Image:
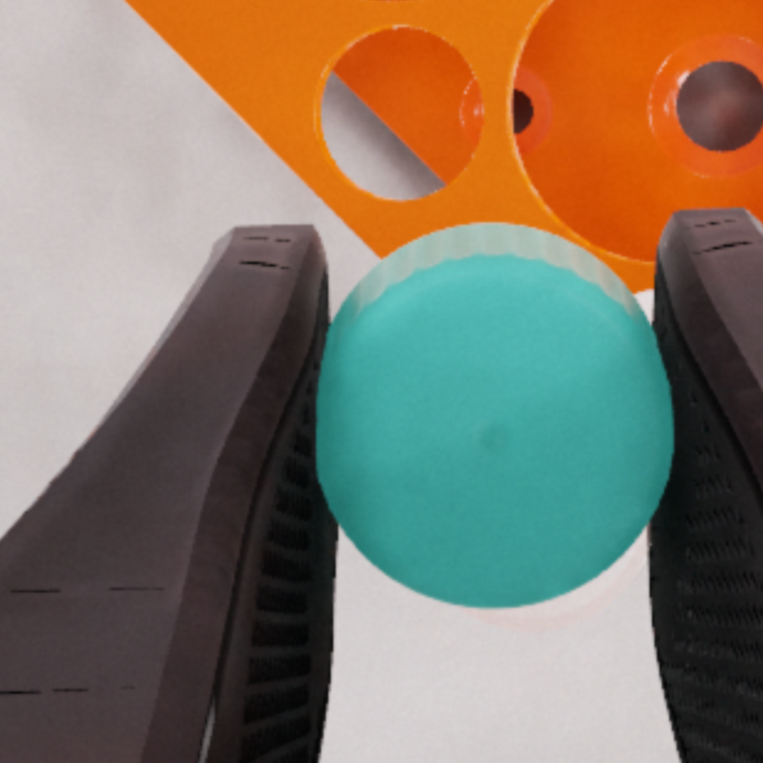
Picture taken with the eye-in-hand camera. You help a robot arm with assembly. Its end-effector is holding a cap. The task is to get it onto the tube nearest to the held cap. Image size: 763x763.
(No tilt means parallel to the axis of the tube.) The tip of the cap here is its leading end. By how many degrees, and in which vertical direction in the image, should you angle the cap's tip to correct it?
4° down
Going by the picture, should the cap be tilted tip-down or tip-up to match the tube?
tip-down
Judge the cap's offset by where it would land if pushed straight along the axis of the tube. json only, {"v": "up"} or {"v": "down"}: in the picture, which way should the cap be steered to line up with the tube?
{"v": "down"}
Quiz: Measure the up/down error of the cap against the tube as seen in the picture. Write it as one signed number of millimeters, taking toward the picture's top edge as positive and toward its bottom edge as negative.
+7.6 mm
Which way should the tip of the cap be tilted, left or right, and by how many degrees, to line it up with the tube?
Right, 14 degrees
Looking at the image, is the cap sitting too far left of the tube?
Yes
